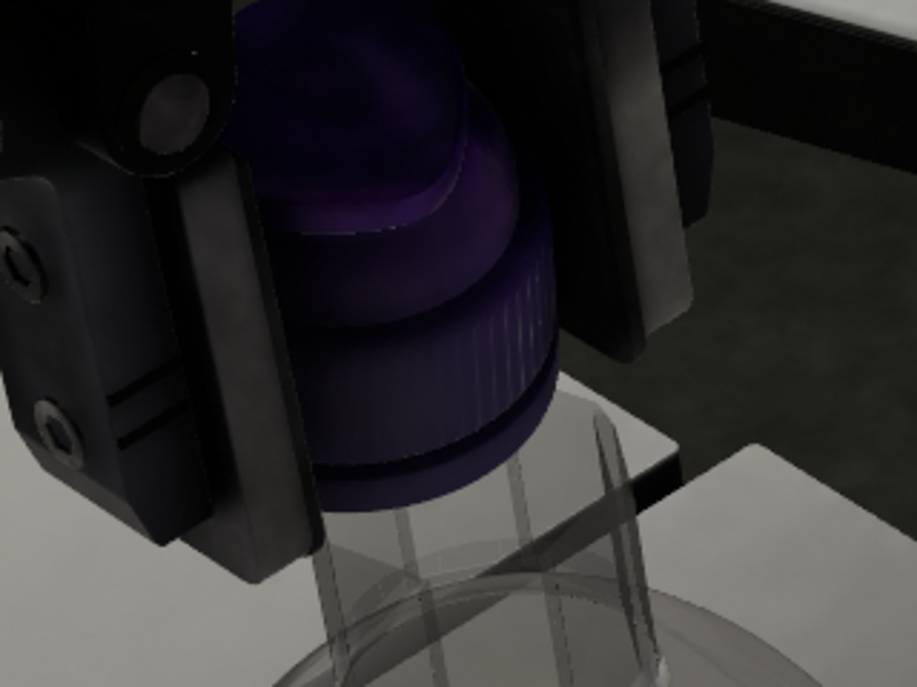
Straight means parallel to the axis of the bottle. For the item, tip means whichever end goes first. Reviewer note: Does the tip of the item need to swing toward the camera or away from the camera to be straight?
The tip needs to swing 9° toward the camera.
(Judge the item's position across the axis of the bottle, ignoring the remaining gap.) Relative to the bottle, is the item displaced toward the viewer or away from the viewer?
Toward the viewer
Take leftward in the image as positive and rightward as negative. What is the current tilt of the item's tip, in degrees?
5°
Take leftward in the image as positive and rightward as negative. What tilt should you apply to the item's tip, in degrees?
-5°
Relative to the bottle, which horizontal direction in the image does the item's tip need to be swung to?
Right
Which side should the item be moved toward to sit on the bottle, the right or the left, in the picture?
right
